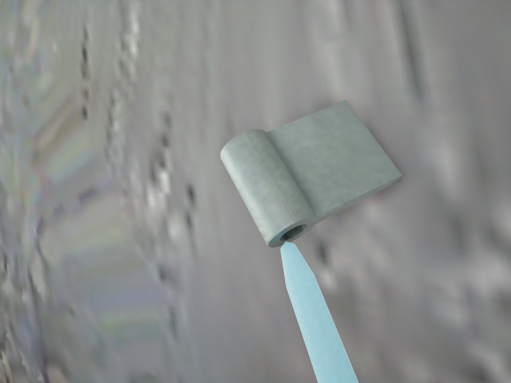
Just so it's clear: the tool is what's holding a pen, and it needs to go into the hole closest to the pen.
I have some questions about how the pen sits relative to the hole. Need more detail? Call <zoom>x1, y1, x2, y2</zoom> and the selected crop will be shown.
<zoom>230, 200, 370, 340</zoom>
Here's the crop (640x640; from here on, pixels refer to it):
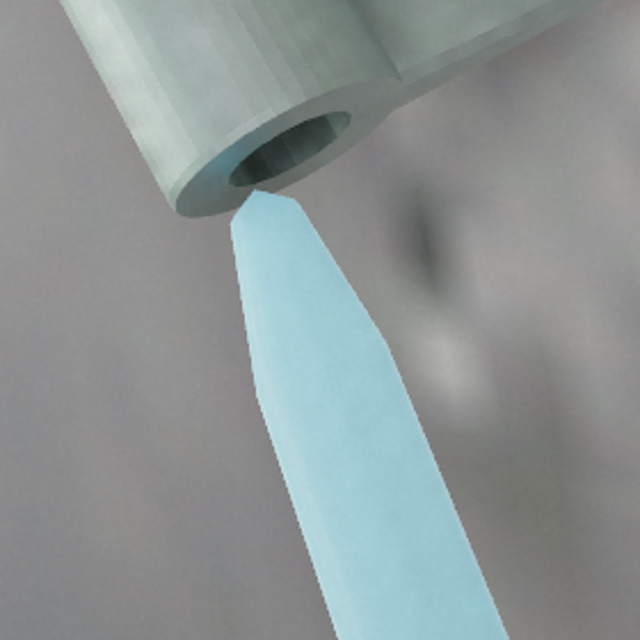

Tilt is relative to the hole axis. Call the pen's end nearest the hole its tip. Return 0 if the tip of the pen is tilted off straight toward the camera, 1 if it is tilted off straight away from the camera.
1

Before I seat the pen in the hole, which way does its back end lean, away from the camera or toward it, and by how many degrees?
Toward the camera, by 17 degrees.

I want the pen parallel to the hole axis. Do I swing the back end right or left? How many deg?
7° right

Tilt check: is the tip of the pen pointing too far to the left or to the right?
right

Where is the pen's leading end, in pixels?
(254, 189)

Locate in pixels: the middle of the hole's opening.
(290, 149)

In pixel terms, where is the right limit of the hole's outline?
(352, 114)

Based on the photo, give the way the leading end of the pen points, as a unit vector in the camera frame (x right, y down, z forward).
[-0.25, -0.73, 0.63]

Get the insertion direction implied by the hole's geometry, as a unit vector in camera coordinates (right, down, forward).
[-0.45, -0.81, 0.38]

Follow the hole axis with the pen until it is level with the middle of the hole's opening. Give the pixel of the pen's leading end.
(245, 174)
